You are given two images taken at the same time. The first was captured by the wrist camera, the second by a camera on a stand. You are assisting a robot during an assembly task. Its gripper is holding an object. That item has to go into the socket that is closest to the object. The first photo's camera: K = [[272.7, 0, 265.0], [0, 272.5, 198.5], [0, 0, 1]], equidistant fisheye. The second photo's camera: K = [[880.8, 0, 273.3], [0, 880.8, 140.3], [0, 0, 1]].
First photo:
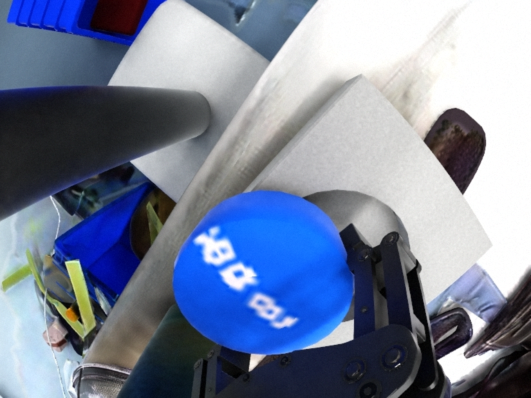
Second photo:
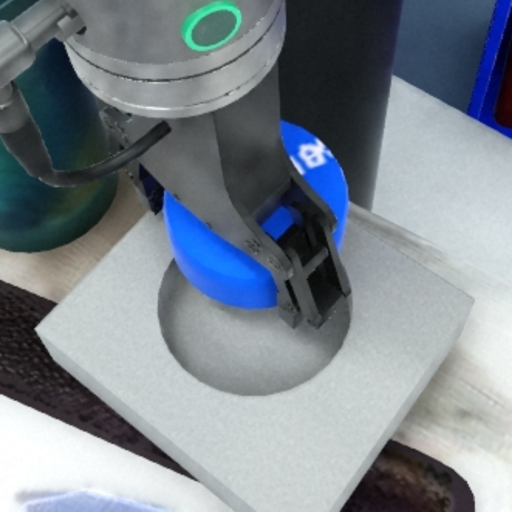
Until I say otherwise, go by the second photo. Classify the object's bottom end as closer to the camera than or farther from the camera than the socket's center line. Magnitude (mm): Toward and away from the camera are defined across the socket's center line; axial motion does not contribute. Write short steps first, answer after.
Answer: The second photo: leading end at x=256, y=225, socket at x=254, y=300
The first photo: leading end at x=266, y=264, socket at x=333, y=267
Let g be the gap along the axis, d the offset away from the second photo's camera, and s the offset to the right in the second photo
s ≈ 2.9 mm
In the second photo it looks 30.8 mm out along the axis: 0.41 g + 0.91 d - 0.01 s = 30.8
In the first photo it looks -6.5 mm out along the axis: 0.57 g - 0.19 d - 0.8 s = -6.5
Solving: g = 3.4 mm, d = 32.3 mm
=> 32.3 mm farther
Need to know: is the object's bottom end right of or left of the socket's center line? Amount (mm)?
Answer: 2.9 mm right
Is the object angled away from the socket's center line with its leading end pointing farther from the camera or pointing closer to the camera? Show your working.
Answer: If it were straight, the object would be seen about 29° from end-on
It's seen about 25° from end-on
Its tail end leans 29 - 25 = 4° closer to the camera, so its leading end points farther from the camera
=> farther
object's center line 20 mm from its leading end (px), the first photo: x=263, y=291
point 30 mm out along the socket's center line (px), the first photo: x=340, y=309
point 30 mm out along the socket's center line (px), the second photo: x=252, y=266
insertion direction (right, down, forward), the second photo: [0.02, 0.57, 0.82]
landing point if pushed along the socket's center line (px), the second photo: x=256, y=229
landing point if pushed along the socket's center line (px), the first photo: x=267, y=260
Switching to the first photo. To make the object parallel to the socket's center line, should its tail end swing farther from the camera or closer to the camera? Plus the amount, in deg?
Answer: 1° closer
